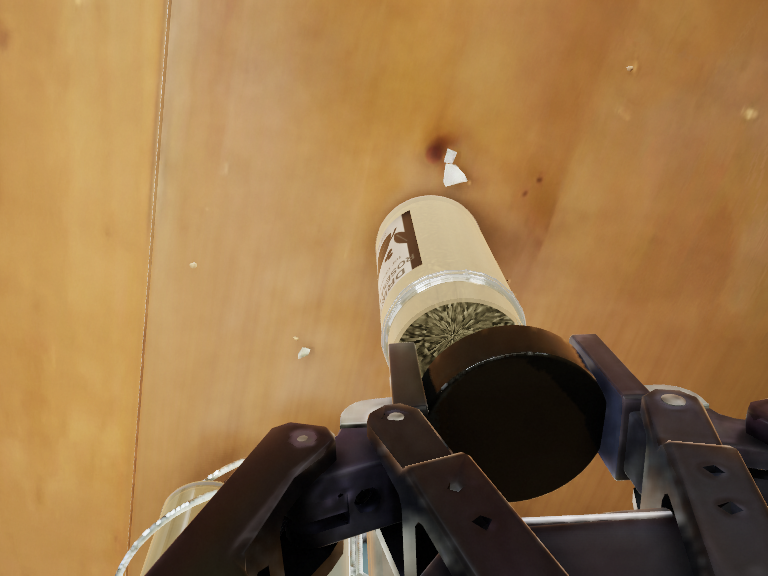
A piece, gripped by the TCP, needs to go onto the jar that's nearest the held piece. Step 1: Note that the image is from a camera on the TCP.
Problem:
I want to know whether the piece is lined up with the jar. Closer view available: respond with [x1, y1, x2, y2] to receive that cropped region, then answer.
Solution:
[290, 220, 640, 570]
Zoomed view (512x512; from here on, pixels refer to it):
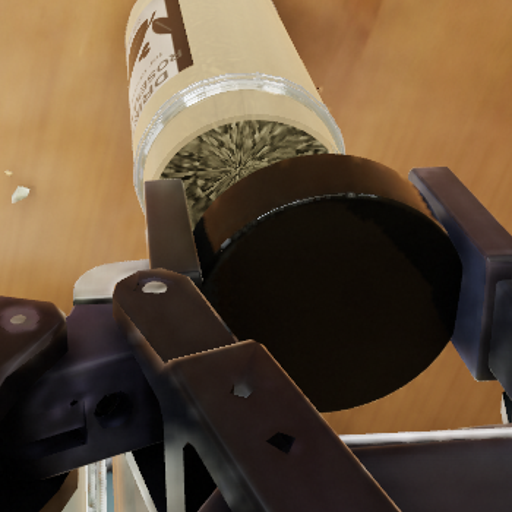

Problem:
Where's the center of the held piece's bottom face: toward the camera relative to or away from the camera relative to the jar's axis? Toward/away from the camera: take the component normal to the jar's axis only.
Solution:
Away

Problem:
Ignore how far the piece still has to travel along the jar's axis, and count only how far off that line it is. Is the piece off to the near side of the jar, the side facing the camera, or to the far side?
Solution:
far

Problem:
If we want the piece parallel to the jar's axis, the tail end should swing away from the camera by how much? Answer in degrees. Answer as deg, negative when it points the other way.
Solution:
-1.1

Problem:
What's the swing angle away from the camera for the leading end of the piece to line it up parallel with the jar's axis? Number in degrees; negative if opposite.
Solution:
1.1

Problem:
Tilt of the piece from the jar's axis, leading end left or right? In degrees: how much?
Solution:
Left, 0.9 degrees

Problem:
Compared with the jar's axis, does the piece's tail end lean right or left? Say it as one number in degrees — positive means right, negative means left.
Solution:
0.9

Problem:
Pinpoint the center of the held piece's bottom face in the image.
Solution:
(311, 265)

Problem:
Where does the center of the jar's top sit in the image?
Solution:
(249, 206)

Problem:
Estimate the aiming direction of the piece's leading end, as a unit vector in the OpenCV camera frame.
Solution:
[-0.06, -0.44, 0.89]

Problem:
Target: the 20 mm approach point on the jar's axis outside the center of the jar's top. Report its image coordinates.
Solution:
(266, 270)

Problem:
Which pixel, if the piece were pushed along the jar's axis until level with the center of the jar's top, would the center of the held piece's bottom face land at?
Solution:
(291, 208)

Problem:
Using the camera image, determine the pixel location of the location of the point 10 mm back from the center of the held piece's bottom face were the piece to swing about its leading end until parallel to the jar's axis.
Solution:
(324, 302)

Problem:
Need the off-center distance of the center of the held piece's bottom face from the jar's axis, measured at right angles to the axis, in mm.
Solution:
8.1 mm
